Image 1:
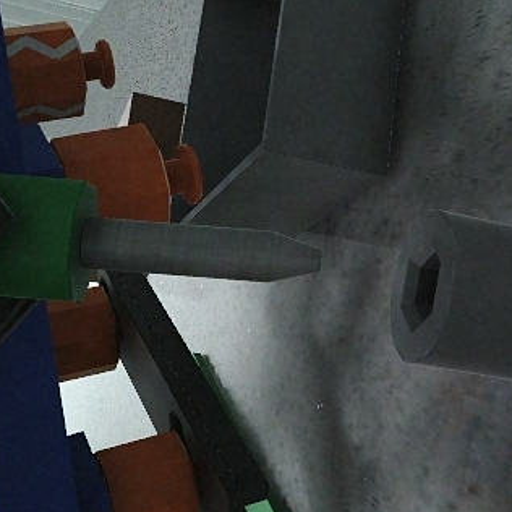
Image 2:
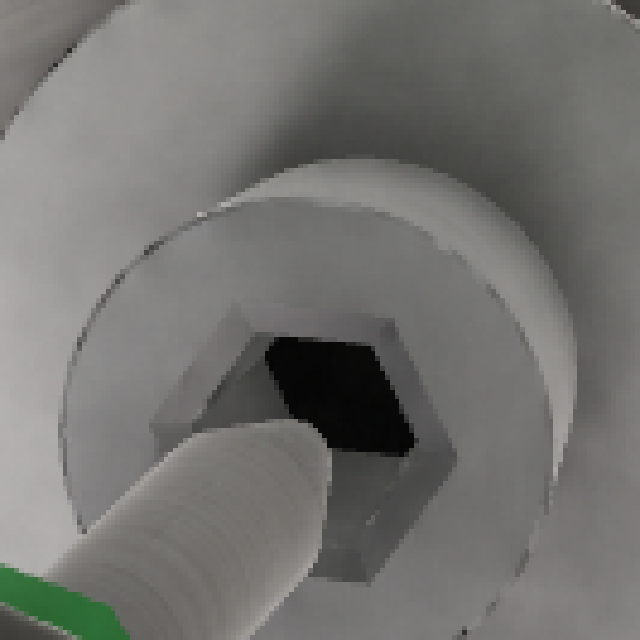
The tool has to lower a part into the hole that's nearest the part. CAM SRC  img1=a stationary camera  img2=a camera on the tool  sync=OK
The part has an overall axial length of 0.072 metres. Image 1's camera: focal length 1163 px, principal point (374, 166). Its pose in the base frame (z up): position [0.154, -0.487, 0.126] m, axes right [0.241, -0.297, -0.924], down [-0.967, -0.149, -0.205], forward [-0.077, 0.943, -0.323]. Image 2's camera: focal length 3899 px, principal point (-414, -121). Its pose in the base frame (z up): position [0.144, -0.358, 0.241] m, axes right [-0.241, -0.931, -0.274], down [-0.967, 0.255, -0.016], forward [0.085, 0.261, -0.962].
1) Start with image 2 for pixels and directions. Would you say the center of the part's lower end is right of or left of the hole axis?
Right

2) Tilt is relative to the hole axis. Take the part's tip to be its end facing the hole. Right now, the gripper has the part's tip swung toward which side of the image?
Right

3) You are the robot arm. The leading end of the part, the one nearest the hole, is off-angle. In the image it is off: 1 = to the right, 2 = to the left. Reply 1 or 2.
1

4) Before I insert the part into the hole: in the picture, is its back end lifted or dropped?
Dropped

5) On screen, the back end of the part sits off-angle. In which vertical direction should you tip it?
Up

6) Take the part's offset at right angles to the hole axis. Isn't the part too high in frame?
Yes

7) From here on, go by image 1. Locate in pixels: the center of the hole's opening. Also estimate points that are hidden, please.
(419, 285)

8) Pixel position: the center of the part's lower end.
(321, 260)

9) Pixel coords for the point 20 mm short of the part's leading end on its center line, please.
(173, 249)

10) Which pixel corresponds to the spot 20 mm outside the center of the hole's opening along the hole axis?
(285, 260)

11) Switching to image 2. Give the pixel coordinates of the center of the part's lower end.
(297, 453)

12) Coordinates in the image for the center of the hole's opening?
(302, 442)

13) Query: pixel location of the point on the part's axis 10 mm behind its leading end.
(210, 541)

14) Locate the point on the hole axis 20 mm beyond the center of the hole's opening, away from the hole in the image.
(254, 503)

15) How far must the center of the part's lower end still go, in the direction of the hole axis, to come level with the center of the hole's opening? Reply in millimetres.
15.5 mm

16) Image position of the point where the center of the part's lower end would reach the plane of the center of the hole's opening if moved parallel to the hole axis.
(331, 410)

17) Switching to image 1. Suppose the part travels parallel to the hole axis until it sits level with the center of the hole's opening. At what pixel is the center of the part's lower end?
(425, 280)

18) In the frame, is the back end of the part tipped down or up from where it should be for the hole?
down
